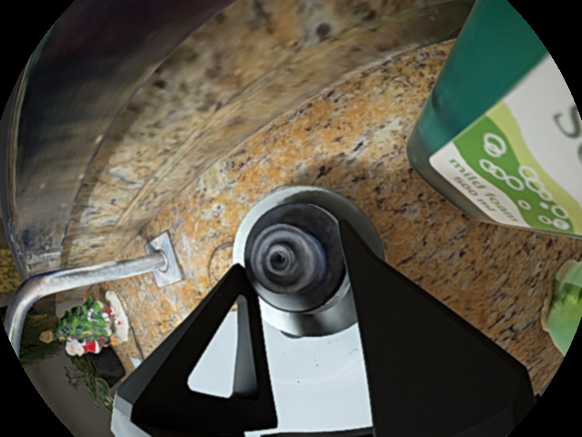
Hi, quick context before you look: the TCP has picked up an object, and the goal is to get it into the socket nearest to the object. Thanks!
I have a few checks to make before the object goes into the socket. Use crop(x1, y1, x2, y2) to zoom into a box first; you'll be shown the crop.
crop(200, 140, 430, 370)
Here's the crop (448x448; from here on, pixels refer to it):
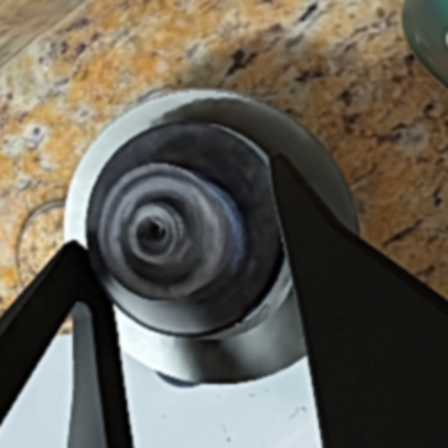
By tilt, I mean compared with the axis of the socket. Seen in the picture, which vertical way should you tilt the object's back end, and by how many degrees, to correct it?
Down, 10°
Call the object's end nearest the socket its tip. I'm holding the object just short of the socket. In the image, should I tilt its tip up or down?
Up
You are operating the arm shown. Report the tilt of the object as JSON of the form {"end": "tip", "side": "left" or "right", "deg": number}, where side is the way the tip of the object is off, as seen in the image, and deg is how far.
{"end": "tip", "side": "right", "deg": 4}
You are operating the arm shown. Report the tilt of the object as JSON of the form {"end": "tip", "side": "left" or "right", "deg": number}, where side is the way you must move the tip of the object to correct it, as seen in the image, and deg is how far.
{"end": "tip", "side": "left", "deg": 4}
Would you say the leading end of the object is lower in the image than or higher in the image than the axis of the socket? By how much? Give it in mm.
7.1 mm higher
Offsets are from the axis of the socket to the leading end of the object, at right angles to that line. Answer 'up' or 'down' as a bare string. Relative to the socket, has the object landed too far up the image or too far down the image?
up
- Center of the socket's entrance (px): [197, 250]
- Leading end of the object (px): [186, 229]
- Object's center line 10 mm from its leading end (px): [170, 231]
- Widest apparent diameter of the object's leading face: 211 px
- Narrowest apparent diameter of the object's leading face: 198 px
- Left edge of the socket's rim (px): [108, 241]
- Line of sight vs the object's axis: 21 degrees
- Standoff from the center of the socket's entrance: 7.9 mm
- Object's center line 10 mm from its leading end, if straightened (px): [172, 239]
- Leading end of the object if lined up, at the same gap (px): [188, 259]
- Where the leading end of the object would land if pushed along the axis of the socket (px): [196, 222]
